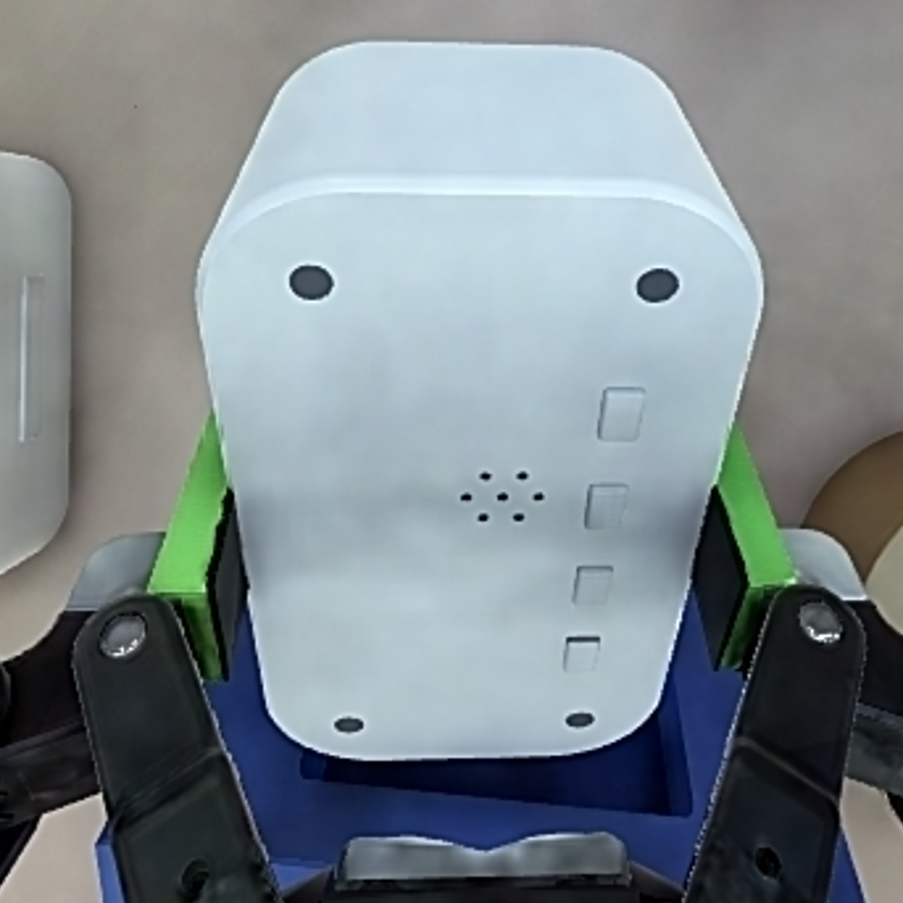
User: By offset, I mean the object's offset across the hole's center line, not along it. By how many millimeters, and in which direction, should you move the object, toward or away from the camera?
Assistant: 2.4 mm away from the camera
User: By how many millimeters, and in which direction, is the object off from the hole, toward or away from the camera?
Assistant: 2.4 mm toward the camera
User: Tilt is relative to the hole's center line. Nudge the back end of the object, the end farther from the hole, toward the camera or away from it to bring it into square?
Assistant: Away from it
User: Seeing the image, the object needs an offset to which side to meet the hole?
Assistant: The right
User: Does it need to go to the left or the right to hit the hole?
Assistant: right
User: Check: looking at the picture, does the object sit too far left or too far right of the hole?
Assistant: Too far left
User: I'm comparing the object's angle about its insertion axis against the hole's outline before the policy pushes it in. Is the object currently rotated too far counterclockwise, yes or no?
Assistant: Yes.
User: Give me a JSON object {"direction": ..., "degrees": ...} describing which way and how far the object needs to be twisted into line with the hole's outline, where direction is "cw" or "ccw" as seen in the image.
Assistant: {"direction": "cw", "degrees": 6.7}
